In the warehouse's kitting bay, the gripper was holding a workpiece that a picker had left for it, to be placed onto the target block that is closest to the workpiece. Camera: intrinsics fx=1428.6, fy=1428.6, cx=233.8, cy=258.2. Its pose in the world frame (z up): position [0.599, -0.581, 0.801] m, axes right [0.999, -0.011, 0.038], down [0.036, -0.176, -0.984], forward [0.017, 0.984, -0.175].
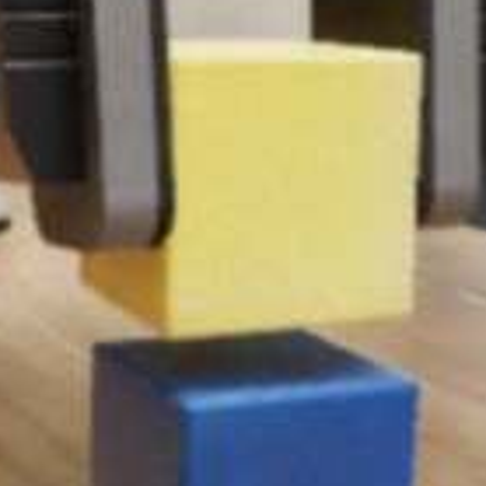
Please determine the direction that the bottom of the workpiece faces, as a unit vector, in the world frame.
[0.02, 0.02, -1.00]
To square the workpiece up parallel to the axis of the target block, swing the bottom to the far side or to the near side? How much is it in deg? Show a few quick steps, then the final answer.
If it were straight, the workpiece would be seen about 78° from end-on
It's seen about 77° from end-on
Its top leans 78 - 77 = 1° to the near side, so its bottom points to the far side
Final answer: 1 degree to the near side
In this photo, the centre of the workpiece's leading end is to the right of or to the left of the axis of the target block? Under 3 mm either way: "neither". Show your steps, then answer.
Bottom at [238, 301], target block at [250, 360]
Gap along the axis ≈ 5.6 mm
Pushed straight on, it lands at [236, 354]
Its miss has a component of 14.1 px left
Scale that way ≈ 9.8 px/mm
Offset = 14.1 / 9.8 = 1.4 mm
Final answer: neither
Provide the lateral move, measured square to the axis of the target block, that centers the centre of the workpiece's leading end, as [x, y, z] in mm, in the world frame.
[1.4, -2.2, 0.0]
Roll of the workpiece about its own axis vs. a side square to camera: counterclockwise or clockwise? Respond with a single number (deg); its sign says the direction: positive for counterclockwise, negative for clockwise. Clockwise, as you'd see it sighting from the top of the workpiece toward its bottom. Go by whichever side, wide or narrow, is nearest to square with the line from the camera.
24
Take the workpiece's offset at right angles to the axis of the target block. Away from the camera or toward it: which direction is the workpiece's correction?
Toward the camera.
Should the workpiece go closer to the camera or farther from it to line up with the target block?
Closer
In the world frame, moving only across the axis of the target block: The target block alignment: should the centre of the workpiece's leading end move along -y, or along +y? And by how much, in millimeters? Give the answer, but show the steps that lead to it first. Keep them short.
Move right ≈ 1.4 mm, along [1.00, -0.03, 0.00]
Move to the far side ≈ -2.2 mm, along [0.03, 1.00, 0.00]
y: 1.4 × -0.03 + -2.2 × 1.0 = -2.2 mm
Final answer: 2.2 mm -y
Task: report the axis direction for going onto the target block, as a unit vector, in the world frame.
[0.00, 0.00, -1.00]
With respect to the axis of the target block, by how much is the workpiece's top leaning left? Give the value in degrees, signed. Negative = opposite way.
1
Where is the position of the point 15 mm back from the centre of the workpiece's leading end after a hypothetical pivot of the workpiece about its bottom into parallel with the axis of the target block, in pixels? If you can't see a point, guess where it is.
[244, 155]
